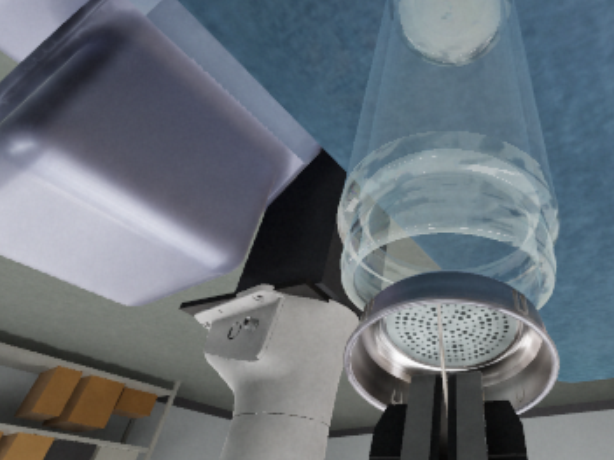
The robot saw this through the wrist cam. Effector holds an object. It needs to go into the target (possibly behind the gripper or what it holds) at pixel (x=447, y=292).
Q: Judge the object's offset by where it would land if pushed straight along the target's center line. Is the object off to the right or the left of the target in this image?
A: The right

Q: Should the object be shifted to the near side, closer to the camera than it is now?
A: Yes

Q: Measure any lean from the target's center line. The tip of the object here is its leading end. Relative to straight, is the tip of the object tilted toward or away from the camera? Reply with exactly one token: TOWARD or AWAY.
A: AWAY
